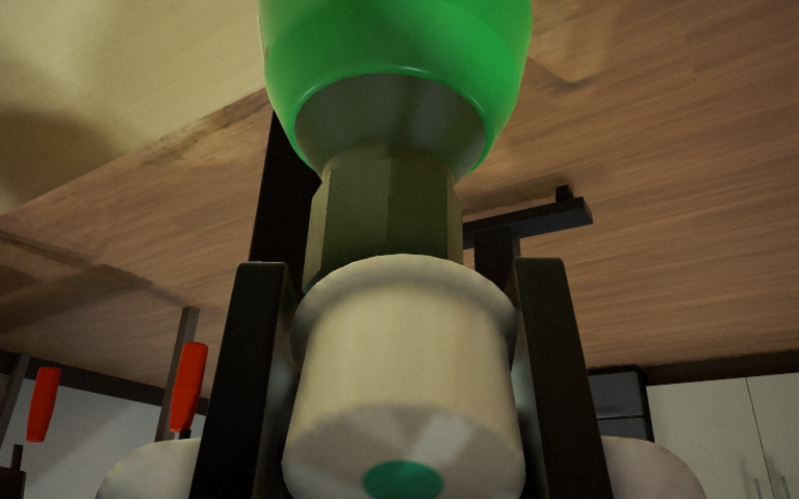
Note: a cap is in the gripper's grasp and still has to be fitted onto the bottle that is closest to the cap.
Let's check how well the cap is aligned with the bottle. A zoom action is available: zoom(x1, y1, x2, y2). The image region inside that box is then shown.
zoom(140, 19, 620, 499)
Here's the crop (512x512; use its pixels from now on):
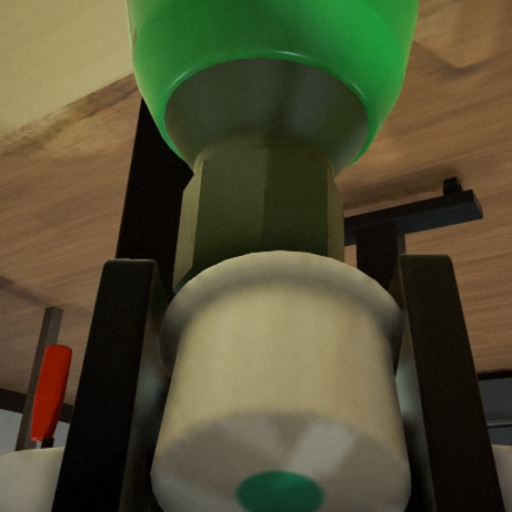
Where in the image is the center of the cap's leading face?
(284,347)
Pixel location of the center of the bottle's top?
(258,294)
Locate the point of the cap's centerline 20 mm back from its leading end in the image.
(279,470)
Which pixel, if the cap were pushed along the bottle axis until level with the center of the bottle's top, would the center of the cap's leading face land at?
(286,271)
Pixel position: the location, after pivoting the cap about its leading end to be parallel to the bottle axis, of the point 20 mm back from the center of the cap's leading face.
(280,495)
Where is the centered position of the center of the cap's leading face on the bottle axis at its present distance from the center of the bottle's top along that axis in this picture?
(255,365)
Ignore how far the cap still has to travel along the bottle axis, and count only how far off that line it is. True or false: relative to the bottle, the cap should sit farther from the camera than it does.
True
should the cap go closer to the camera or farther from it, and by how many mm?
farther from the camera, 10.4 mm
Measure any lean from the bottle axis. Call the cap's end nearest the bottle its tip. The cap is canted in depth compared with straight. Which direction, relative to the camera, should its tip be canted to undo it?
Toward the camera
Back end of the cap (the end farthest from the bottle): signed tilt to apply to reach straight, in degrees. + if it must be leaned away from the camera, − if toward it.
27.4°
